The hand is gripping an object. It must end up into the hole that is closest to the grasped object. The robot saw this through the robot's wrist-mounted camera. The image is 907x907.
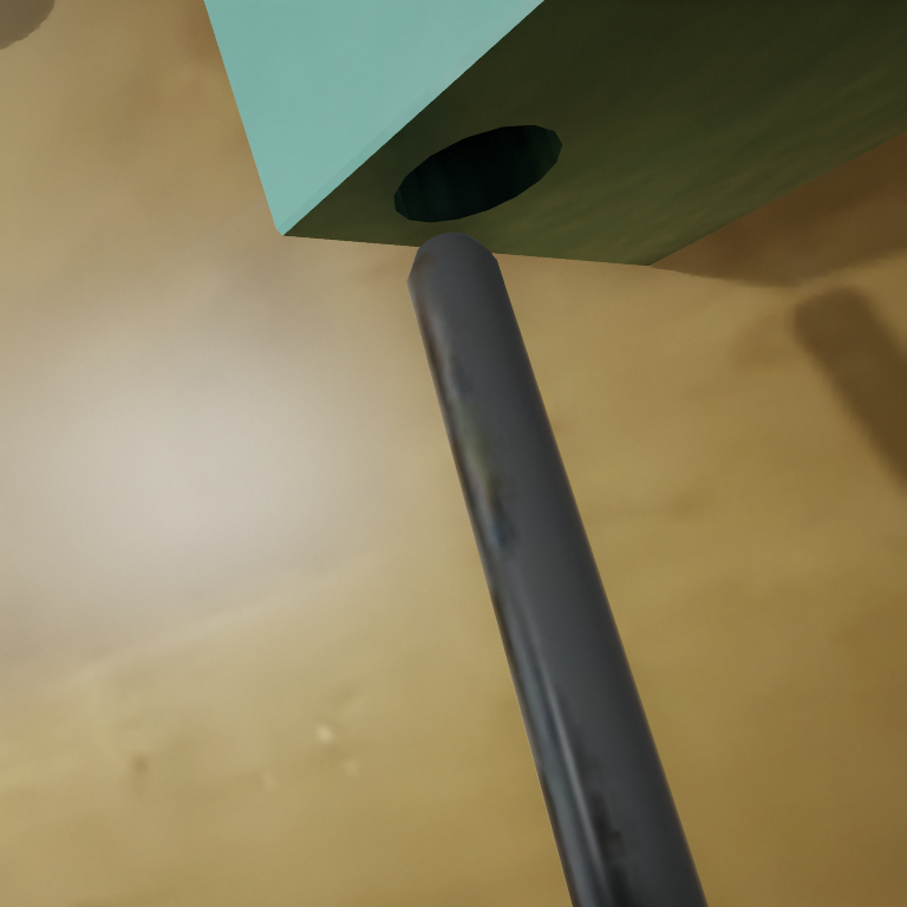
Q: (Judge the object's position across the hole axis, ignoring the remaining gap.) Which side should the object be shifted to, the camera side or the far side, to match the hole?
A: The camera side, 3.8 mm.
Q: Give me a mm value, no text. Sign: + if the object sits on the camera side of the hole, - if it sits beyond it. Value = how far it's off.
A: -3.8
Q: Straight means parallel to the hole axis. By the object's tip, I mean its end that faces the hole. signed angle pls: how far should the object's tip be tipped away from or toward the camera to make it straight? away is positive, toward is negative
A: -16°
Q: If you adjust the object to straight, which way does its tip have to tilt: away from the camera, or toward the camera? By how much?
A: Toward the camera, 16 degrees
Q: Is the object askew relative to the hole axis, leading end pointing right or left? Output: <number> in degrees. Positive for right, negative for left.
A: 1
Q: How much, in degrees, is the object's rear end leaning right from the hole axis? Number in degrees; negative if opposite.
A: -1
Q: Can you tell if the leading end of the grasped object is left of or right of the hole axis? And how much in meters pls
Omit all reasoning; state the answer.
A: left, 0.0040 m
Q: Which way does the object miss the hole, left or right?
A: left
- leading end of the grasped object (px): (445, 253)
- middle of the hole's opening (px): (477, 178)
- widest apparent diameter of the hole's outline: 178 px
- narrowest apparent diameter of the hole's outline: 74 px
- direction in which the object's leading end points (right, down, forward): [-0.24, -0.90, 0.35]
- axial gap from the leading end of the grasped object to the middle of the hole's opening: 0.0031 m
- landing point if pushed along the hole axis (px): (433, 217)
